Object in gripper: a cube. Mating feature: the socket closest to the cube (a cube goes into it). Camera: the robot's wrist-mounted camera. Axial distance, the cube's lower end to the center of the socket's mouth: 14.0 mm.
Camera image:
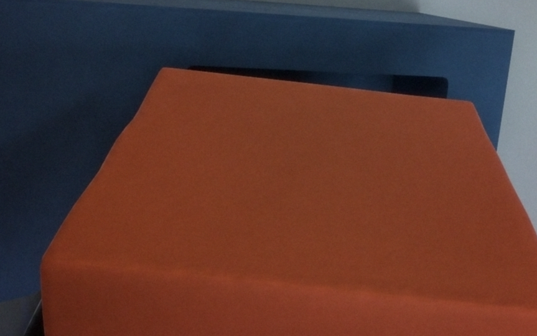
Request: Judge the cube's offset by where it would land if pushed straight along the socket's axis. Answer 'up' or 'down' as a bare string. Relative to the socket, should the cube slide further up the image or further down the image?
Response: down
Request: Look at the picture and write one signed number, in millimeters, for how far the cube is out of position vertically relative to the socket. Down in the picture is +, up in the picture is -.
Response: -3.0 mm
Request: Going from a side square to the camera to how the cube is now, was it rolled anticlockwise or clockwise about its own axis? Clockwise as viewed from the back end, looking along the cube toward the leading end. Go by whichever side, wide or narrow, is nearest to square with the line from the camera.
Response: clockwise
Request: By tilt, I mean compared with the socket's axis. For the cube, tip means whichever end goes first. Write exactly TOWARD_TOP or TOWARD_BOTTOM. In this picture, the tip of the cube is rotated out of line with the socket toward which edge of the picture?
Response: TOWARD_TOP
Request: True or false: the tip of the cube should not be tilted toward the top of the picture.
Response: True
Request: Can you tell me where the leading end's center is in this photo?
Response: (300, 219)
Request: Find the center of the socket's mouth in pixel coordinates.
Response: (312, 207)
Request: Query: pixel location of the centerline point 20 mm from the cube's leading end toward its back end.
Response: (297, 280)
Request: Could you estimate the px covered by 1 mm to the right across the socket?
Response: 4.2
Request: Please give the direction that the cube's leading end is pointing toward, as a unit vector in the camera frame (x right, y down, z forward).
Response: [0.03, -0.45, 0.89]
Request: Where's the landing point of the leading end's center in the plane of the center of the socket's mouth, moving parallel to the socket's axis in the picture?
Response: (285, 197)
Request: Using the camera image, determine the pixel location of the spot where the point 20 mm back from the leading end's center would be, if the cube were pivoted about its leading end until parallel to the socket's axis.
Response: (327, 259)
